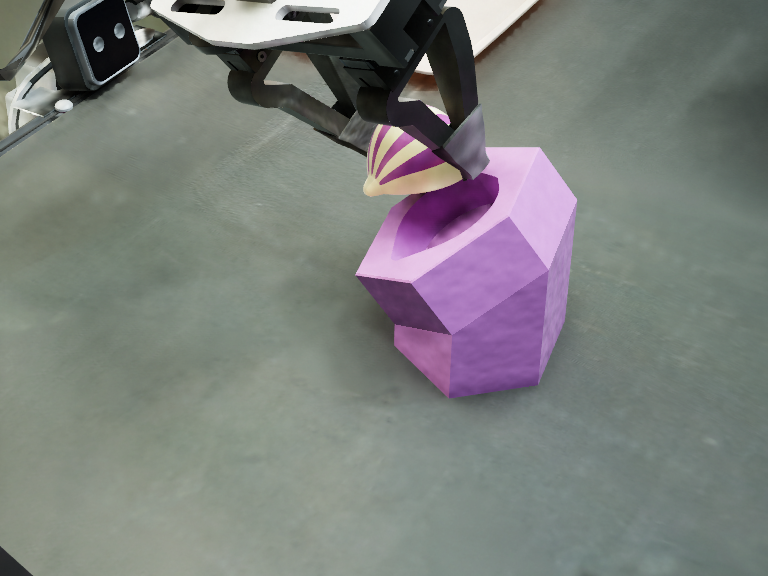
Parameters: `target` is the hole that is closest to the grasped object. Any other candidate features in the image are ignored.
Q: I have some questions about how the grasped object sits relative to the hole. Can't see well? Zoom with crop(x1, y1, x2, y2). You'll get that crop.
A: crop(360, 120, 620, 380)
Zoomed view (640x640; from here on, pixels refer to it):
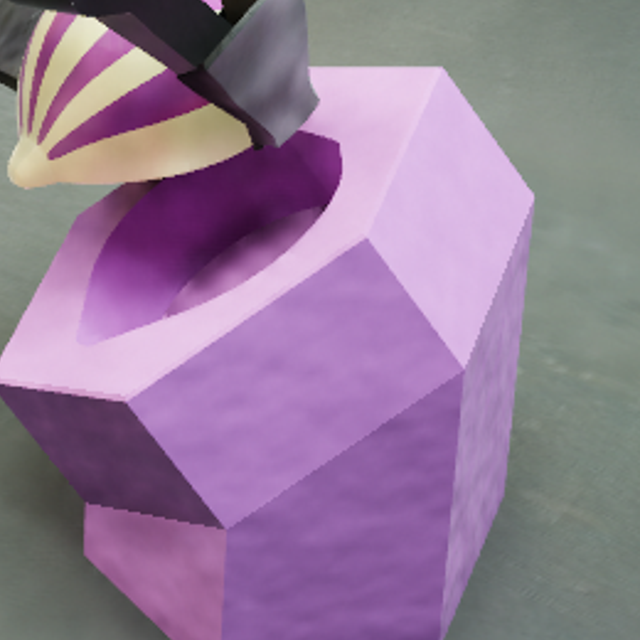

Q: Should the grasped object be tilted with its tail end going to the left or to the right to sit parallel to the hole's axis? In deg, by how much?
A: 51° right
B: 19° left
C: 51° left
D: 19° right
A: B

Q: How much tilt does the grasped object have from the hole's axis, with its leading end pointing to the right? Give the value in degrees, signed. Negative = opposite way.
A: -19

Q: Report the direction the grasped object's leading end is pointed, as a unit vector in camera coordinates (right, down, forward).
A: [0.27, 0.86, 0.44]

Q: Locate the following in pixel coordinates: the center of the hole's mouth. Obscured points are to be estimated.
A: (210, 224)

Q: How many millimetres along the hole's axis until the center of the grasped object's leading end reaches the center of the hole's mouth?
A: 9.3 mm

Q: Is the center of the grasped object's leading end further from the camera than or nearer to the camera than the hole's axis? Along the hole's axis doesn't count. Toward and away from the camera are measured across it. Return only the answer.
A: Further

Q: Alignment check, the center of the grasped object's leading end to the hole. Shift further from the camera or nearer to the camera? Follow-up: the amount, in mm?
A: 30.3 mm nearer

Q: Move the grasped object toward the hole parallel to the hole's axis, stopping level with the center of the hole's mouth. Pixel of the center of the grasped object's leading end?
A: (183, 165)

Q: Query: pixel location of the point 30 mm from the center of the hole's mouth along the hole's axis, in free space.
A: (111, 92)

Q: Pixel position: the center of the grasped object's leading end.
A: (154, 126)

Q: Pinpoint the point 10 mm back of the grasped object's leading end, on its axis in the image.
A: (139, 76)
